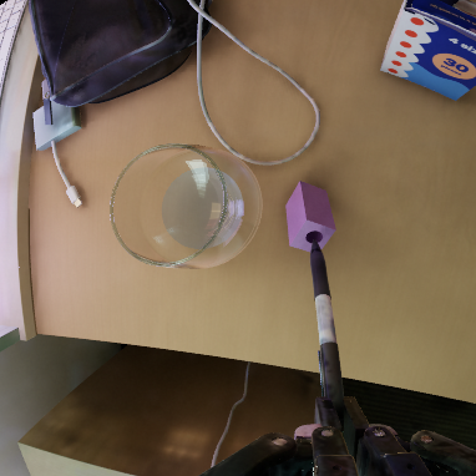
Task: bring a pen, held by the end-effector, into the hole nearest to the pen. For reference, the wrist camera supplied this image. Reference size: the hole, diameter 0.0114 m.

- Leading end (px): (314, 239)
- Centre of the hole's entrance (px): (314, 237)
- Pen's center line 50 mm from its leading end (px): (322, 298)
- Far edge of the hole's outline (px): (315, 243)
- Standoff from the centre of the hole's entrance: 2.2 mm
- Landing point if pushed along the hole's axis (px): (313, 237)
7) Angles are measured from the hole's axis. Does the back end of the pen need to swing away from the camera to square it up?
No
